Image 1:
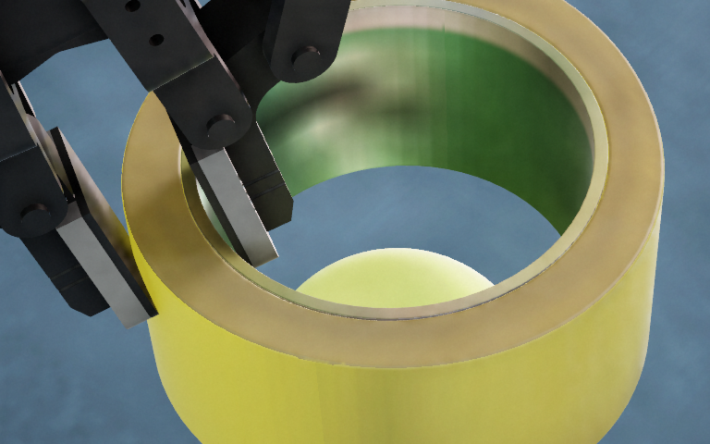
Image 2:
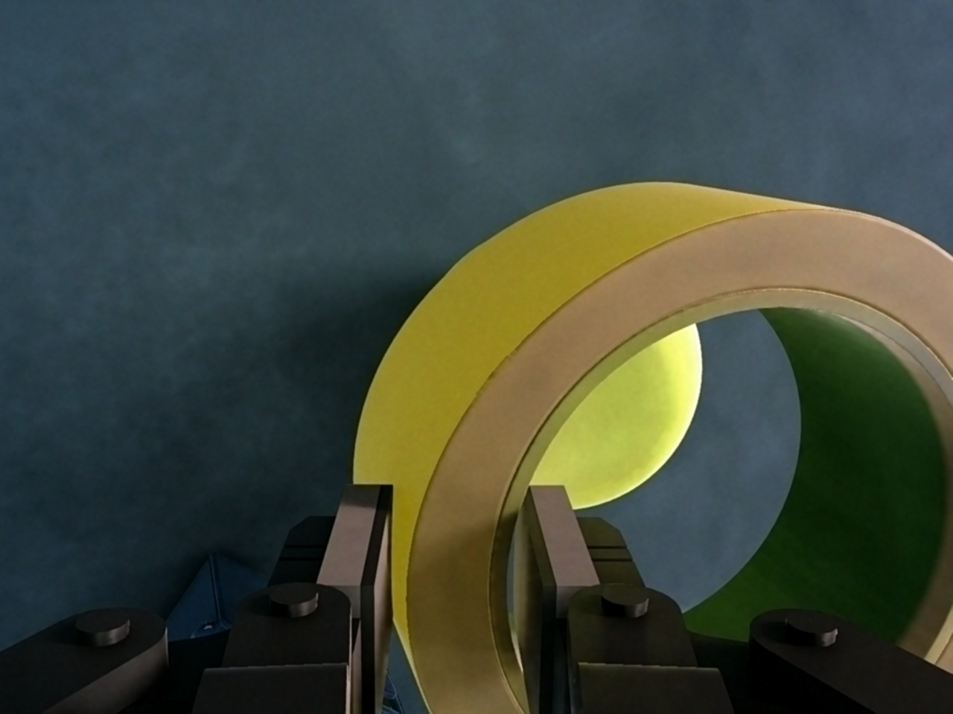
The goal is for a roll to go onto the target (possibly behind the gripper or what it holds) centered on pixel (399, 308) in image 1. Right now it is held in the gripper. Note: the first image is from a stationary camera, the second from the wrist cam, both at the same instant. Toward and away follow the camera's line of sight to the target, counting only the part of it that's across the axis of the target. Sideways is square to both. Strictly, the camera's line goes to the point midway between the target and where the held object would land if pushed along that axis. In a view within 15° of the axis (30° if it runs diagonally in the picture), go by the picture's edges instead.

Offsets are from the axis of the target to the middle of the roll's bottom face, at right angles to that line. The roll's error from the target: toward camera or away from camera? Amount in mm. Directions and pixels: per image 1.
Toward camera, 6 mm.

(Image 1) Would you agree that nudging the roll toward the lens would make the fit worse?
Yes

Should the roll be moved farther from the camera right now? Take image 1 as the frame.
Yes

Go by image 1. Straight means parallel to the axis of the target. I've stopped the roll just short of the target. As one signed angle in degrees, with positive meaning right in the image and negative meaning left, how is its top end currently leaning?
-3°
